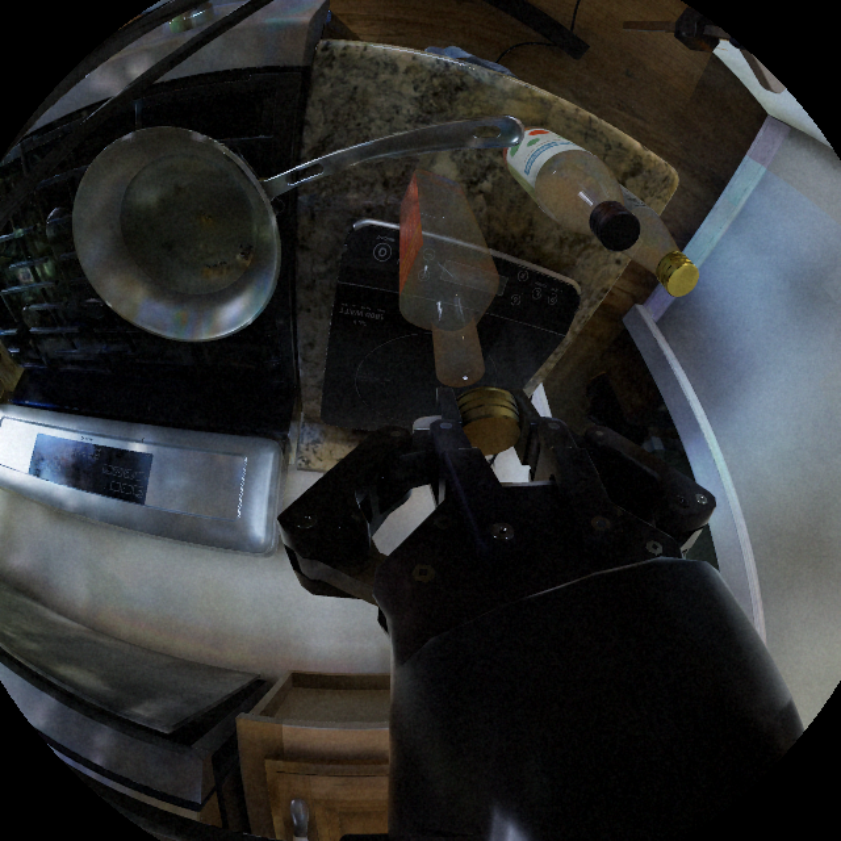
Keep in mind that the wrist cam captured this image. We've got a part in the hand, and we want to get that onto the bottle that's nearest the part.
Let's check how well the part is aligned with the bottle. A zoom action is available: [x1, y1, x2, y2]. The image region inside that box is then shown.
[390, 330, 540, 480]
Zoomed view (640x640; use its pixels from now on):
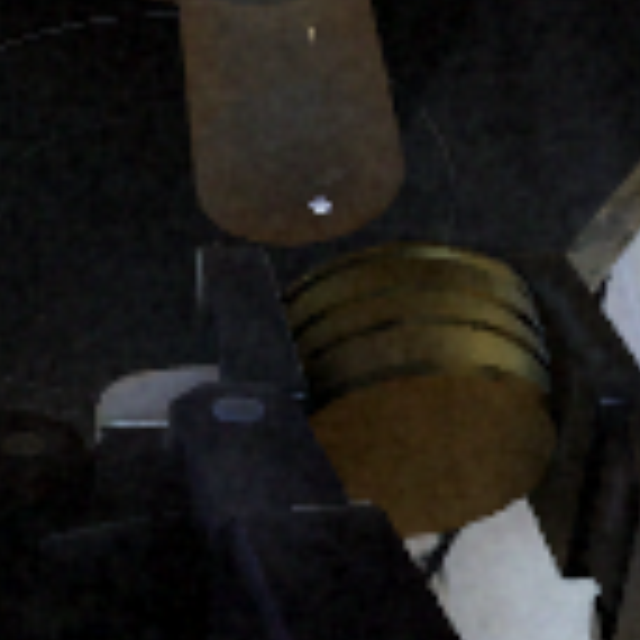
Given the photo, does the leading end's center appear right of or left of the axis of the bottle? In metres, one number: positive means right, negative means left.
0.0081
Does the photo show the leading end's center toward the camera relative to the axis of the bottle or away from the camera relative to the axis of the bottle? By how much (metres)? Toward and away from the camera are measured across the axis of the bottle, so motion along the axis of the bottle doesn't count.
Away, 0.0023 m
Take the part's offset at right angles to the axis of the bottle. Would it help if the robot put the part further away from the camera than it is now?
No
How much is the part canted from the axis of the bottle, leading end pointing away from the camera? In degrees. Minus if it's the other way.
6
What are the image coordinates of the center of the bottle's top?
[300, 179]
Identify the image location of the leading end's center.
[398, 338]
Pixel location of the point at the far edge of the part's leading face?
[407, 420]
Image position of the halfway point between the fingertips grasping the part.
[377, 326]
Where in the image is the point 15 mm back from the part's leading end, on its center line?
[416, 450]
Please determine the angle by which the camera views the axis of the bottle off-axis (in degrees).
50°
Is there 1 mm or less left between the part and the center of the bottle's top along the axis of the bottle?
No
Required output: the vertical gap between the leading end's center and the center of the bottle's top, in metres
0.0226 m
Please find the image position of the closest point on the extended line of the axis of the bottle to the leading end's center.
[323, 338]
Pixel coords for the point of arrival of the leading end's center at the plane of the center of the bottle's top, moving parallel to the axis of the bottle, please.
[370, 181]
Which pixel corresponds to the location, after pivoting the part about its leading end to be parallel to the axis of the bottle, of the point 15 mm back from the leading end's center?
[417, 457]
